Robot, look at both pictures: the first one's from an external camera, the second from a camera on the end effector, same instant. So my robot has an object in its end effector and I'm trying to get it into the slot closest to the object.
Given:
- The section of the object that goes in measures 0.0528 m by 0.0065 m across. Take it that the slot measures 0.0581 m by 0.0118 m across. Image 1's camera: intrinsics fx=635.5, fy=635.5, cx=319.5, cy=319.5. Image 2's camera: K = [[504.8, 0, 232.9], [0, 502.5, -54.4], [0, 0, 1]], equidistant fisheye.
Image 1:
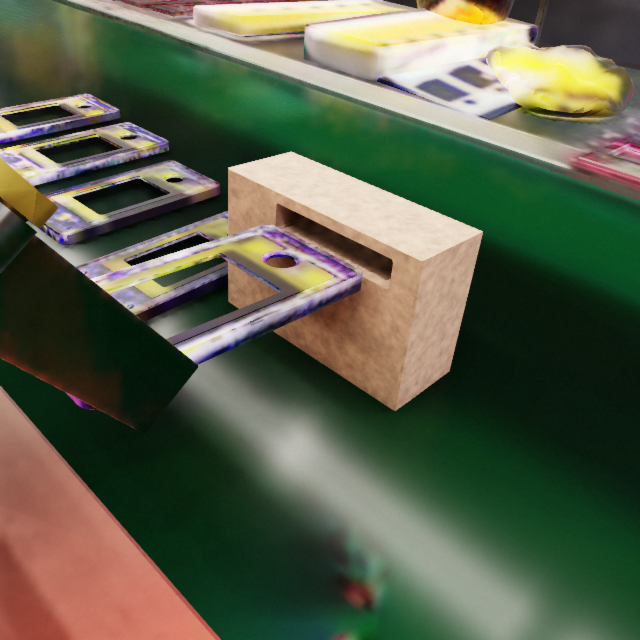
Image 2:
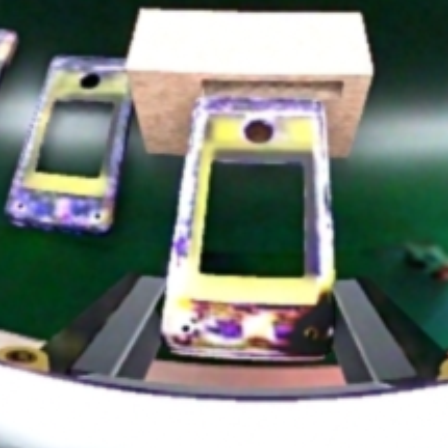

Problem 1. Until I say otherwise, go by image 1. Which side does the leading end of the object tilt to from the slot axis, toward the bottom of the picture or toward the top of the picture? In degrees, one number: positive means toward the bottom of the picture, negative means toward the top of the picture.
+1
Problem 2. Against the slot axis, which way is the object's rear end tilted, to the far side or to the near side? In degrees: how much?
Far side, 1°
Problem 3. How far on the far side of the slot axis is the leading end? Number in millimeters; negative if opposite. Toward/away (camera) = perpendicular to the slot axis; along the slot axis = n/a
+7.1
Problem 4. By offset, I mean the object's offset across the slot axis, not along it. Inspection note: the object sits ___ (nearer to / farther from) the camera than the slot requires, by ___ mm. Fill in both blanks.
Farther from, 7.1 mm
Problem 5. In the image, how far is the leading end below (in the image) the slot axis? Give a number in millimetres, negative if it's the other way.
+1.3
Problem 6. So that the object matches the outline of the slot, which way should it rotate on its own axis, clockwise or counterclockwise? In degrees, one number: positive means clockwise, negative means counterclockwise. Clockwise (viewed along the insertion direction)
+1
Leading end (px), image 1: x=315, y=253
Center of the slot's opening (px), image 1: x=329, y=244
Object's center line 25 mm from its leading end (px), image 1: x=264, y=272
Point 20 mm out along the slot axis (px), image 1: x=289, y=260
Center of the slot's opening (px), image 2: x=272, y=90
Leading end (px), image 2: x=259, y=101
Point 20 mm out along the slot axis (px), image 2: x=272, y=130
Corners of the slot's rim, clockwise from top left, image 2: x=200, y=79, x=344, y=80, x=340, y=98, x=201, y=97
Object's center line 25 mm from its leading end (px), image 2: x=257, y=151
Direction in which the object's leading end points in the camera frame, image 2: [0.07, -0.56, 0.83]
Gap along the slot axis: 1.6 mm
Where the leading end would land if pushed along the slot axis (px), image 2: x=259, y=98
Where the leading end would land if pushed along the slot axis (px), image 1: x=318, y=252
